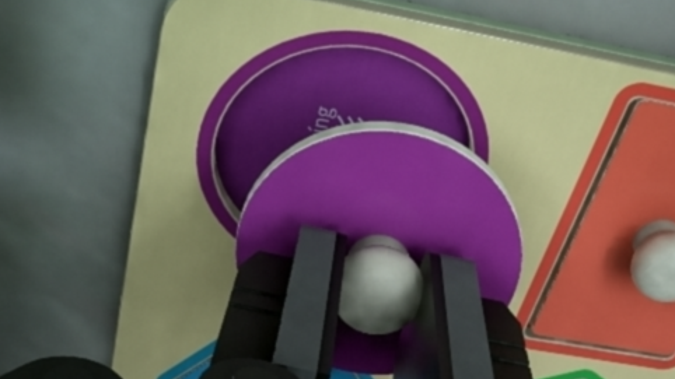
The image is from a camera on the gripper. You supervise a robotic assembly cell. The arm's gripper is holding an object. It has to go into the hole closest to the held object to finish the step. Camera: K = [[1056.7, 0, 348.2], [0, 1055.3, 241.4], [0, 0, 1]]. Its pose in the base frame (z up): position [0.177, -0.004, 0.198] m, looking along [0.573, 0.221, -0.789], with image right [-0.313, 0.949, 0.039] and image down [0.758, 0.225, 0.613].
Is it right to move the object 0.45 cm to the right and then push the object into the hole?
Not yet. That move goes the wrong way. Tilt the object's tail end 4° to the right and 7° away from the viewer, pivoting on its leading end. Move the object 0.45 cm to the left. Then slide it straight in.
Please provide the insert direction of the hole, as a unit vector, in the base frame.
[0.00, 0.00, -1.00]
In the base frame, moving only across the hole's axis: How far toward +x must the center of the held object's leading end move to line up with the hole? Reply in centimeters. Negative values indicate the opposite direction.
0.16
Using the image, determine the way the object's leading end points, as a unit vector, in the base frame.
[0.09, 0.11, -0.99]
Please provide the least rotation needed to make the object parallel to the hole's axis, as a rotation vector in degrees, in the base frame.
[-6, 5, 0]
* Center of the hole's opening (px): [343, 163]
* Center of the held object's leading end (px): [378, 250]
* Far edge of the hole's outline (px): [352, 263]
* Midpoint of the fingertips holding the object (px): [370, 323]
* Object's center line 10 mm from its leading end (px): [377, 286]
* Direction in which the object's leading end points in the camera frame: [0.04, -0.51, 0.86]
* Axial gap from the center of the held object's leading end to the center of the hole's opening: 2.40 cm
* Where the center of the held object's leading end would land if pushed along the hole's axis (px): [369, 161]
